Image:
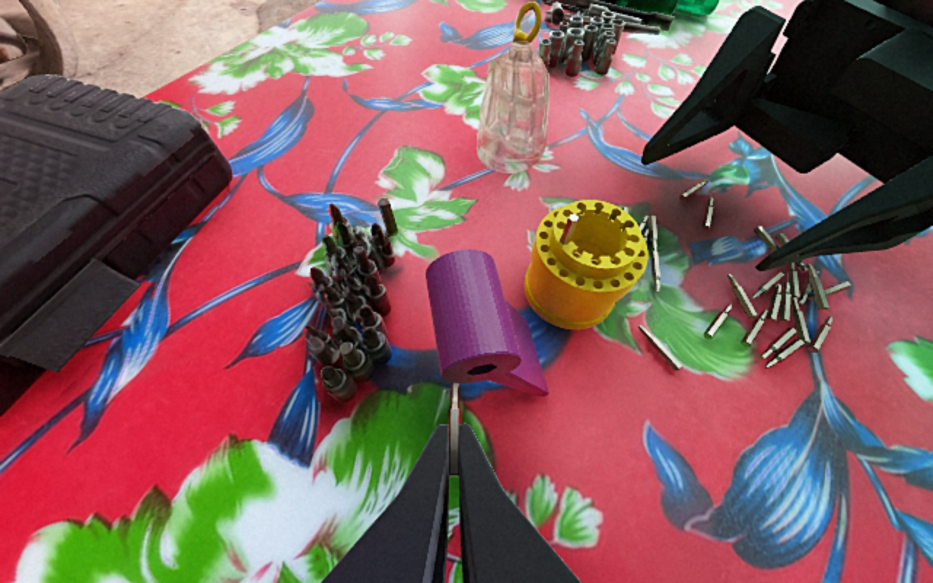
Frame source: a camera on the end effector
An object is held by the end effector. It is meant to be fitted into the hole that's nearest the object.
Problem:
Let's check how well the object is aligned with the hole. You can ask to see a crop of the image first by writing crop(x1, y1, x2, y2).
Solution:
crop(350, 340, 530, 520)
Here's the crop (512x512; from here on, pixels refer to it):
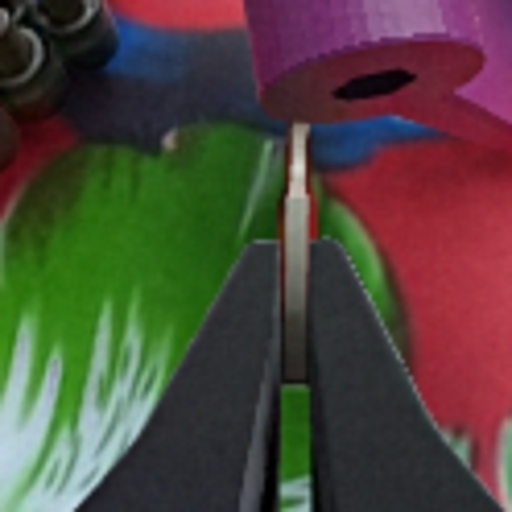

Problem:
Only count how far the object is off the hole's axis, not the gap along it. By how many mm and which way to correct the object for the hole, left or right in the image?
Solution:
9.3 mm right

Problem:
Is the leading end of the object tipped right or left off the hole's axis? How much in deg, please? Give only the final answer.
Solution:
Right, 10°

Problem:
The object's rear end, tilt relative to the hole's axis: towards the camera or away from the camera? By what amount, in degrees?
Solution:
Towards, 4°

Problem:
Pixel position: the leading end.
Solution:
[298, 124]

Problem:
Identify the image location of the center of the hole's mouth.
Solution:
[374, 85]

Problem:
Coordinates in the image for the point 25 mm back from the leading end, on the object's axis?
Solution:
[295, 365]

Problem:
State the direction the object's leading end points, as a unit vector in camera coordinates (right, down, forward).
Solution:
[0.00, -0.84, 0.55]

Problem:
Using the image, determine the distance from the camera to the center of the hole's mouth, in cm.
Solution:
12.0 cm

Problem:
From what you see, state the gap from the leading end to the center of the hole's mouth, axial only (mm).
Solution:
2.1 mm

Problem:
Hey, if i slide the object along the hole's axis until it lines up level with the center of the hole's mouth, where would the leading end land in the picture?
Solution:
[295, 106]
